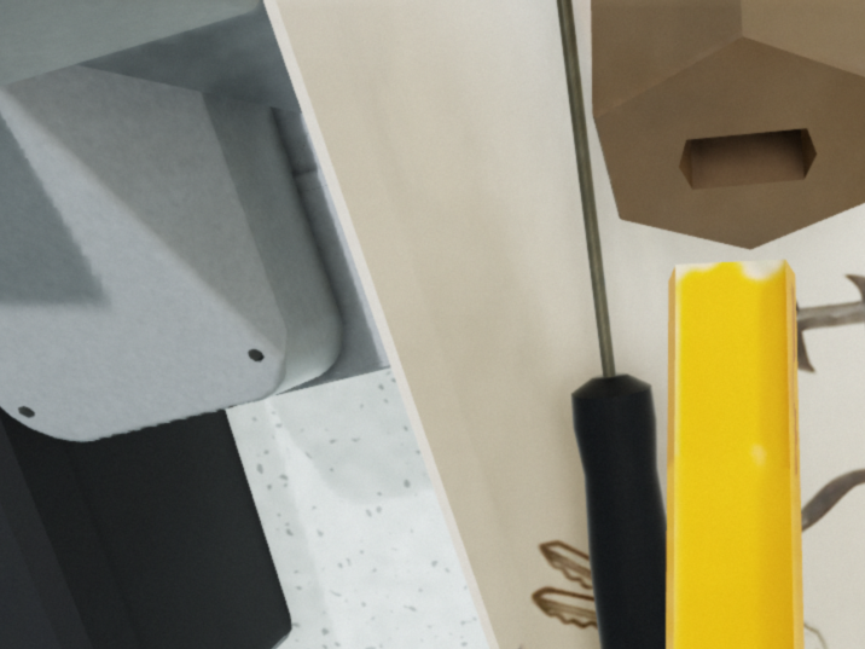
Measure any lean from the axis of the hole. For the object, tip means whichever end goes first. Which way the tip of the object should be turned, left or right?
It should be turned to the left.
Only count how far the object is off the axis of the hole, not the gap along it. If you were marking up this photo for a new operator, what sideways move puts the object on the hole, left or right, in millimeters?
Right, 3.1 mm
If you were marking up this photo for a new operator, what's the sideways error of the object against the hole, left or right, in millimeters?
Left, 3.1 mm
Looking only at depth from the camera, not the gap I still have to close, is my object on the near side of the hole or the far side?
It's on the near side.
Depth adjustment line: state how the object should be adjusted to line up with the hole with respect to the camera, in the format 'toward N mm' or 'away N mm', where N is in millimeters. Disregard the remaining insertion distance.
away 10.7 mm
